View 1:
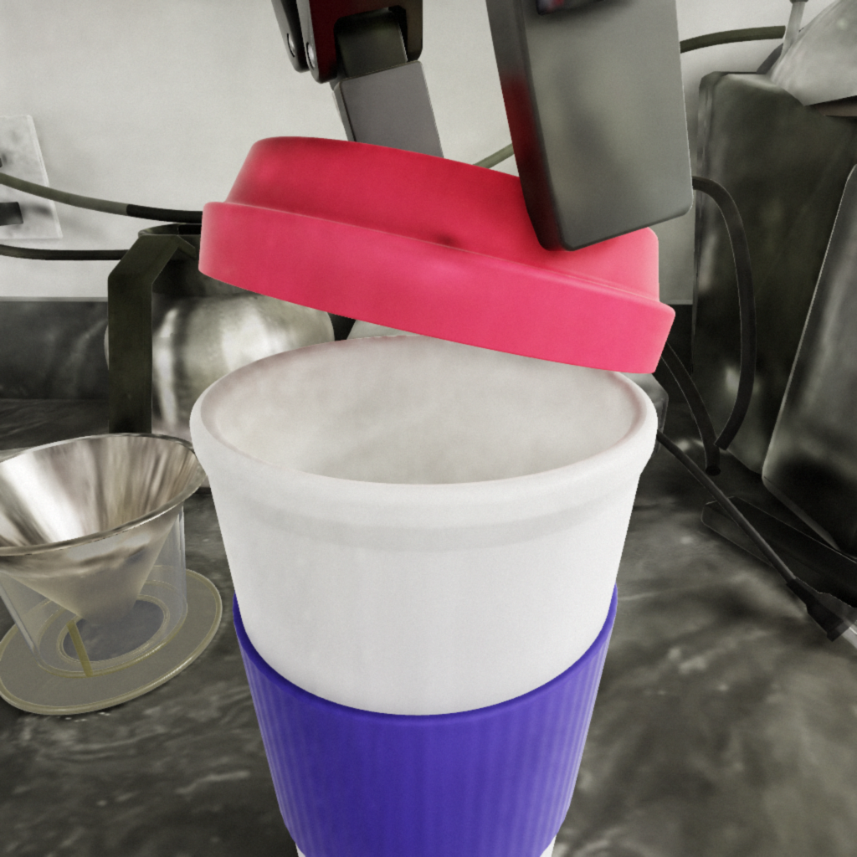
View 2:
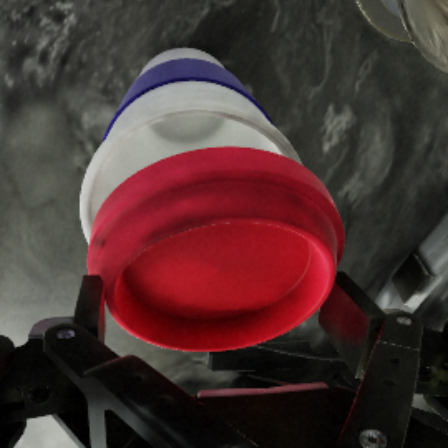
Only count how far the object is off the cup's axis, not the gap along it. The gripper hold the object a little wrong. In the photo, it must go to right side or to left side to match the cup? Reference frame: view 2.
Left side

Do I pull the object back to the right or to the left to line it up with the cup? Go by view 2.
left

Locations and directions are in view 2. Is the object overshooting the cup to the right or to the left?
right

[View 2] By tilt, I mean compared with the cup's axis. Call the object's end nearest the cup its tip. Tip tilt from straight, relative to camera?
15° toward the camera.

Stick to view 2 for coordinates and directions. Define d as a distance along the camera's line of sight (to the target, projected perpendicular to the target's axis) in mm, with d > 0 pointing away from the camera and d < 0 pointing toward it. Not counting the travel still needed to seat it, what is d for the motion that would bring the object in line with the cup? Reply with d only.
-5.0

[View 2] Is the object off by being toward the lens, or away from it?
Away from the lens, 5.0 mm.
